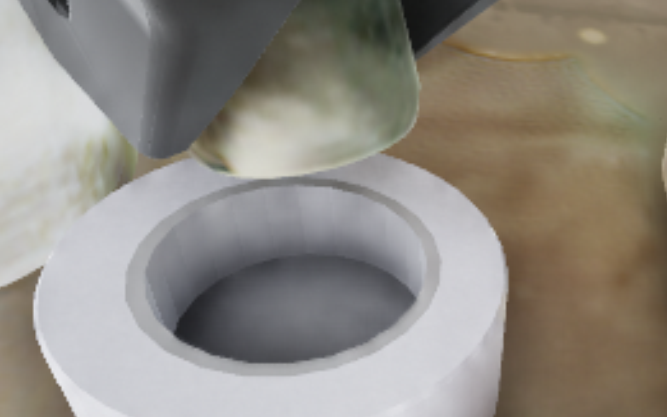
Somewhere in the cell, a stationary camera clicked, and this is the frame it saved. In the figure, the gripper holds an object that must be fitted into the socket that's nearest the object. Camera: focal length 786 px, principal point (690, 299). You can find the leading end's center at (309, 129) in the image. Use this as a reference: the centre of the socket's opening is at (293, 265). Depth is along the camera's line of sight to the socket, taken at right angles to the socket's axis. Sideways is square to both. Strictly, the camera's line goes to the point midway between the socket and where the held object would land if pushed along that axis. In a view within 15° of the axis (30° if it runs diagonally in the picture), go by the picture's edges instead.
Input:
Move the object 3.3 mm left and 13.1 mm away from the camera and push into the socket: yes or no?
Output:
No. That move goes the wrong way. Swing the object's tail end 9 degrees right and 14 degrees toward the camera, pivoting on its leading end. Move the object 3.3 mm left and 13.1 mm toward the camera. Then guide it straight in.

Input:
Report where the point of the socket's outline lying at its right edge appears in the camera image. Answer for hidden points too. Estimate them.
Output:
(425, 251)

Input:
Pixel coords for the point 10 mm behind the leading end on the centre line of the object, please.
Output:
(277, 33)

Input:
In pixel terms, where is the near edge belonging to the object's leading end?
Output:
(313, 175)

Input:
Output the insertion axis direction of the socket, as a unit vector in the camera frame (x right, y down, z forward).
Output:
[-0.22, 0.69, 0.69]

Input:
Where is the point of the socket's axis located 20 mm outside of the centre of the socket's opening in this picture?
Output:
(262, 88)

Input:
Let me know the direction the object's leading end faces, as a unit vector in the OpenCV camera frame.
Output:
[0.02, 0.81, 0.59]

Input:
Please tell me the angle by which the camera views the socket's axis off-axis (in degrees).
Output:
46 degrees

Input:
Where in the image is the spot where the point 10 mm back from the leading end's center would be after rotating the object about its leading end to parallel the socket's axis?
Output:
(297, 42)

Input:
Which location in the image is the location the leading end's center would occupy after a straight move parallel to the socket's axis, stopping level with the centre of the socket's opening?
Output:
(316, 180)
